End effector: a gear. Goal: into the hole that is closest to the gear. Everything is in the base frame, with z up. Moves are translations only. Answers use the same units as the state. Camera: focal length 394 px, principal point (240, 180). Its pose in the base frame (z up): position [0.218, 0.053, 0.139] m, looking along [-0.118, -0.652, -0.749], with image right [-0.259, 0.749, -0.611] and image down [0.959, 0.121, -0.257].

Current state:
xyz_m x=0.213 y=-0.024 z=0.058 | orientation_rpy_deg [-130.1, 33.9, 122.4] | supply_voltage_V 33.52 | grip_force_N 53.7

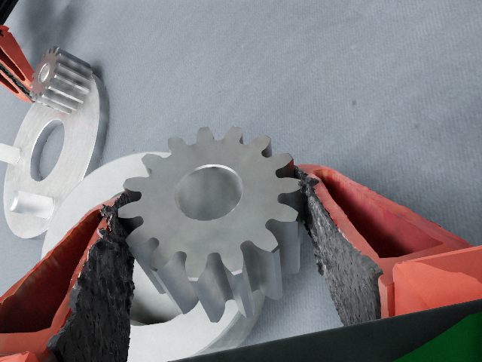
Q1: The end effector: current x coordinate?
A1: 0.213
